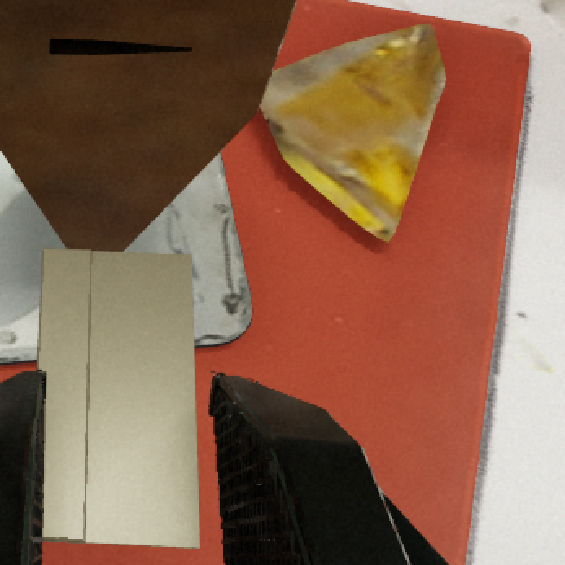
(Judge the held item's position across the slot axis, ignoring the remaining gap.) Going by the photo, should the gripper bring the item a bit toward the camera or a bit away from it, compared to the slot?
A bit away from the camera, 1.8 mm.
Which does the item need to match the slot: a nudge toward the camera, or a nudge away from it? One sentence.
It needs a nudge away from the camera.
